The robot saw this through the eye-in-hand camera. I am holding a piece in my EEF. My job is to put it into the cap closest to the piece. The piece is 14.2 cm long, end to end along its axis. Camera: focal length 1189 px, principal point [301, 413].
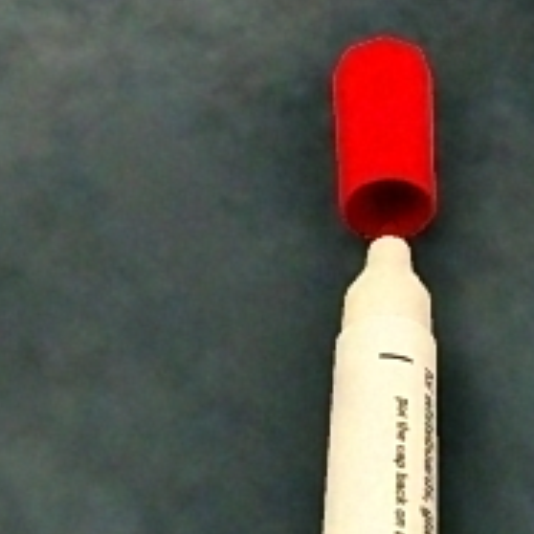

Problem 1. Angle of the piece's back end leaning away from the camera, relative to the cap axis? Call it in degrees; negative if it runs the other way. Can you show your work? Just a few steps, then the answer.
If it were straight, the piece would be seen about 48° from end-on
It's seen about 42° from end-on
Its back end leans 48 - 42 = 6° toward the camera, so its leading end points away from the camera
Final answer: -6
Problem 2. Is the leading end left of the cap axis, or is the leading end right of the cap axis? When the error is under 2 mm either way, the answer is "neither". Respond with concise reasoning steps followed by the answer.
Leading end at [390, 225], cap at [388, 209]
Gap along the axis ≈ 3.5 mm
Pushed straight in, it lands at [389, 209]
Its miss has a component of 1.2 px right
Scale that way ≈ 6.27 px/mm
Offset = 1.2 / 6.27 = 0.2 mm
Final answer: neither
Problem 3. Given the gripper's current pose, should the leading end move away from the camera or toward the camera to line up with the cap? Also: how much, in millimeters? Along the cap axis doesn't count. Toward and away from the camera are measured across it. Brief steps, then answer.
Leading end at [390, 225], cap at [388, 209]
Gap along the axis ≈ 3.5 mm
Pushed straight in, it lands at [389, 209]
Its miss has a component of 0.7 px toward the camera
Scale that way ≈ 4.34 px/mm
Offset = 0.7 / 4.34 = 0.2 mm
Final answer: 0.2 mm away
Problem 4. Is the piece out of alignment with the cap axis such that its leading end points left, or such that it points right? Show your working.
Leading end at [390, 225]
50 mm back along its center line: [381, 482]
If it were straight, that would be at [402, 501]
The difference has a component of 20.0 px left
At about 7.51 px/mm, that's 20.0 / 7.51 = 2.7 mm
Its back end leans asin(2.7 / 50) = 3° that way, so its leading end points right
Final answer: Right
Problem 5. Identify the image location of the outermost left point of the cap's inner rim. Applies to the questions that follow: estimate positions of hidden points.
[346, 212]
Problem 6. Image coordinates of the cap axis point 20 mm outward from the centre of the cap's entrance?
[392, 307]
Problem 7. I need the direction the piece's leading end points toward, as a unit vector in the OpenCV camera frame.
[0.07, -0.78, 0.62]
